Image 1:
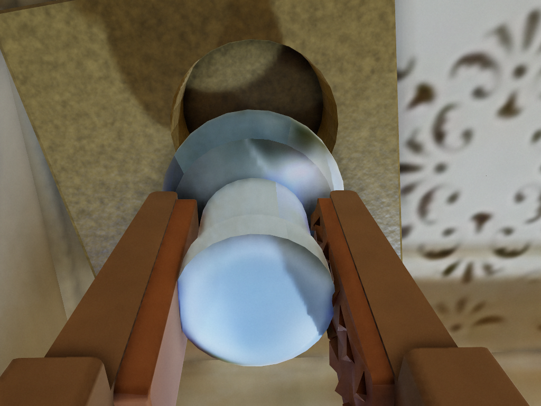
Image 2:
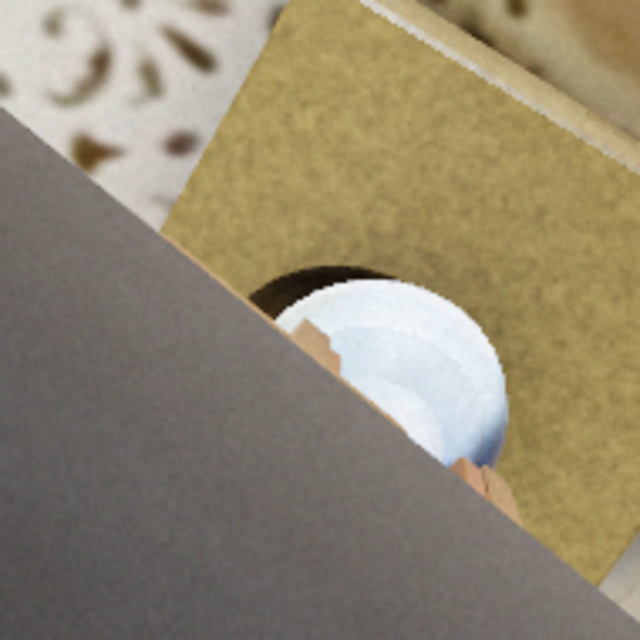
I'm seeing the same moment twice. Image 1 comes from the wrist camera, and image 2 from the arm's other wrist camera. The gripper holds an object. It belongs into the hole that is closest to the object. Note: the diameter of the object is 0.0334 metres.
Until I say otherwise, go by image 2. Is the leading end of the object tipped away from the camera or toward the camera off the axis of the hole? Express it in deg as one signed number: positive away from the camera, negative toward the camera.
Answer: -1
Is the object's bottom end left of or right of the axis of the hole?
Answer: right
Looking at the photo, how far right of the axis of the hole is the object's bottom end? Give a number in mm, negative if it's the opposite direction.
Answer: 5
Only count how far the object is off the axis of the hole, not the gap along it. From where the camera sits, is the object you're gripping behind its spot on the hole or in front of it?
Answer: In front
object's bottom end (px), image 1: [253, 197]
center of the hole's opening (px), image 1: [255, 129]
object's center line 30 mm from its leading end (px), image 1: [255, 290]
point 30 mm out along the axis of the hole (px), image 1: [258, 177]
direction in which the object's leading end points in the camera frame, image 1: [-0.04, -0.41, 0.91]
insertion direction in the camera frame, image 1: [-0.05, -0.42, 0.91]
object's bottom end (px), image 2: [375, 404]
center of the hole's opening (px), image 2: [338, 394]
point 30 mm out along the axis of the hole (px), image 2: [323, 483]
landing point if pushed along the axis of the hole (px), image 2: [380, 354]
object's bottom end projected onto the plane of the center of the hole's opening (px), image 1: [252, 164]
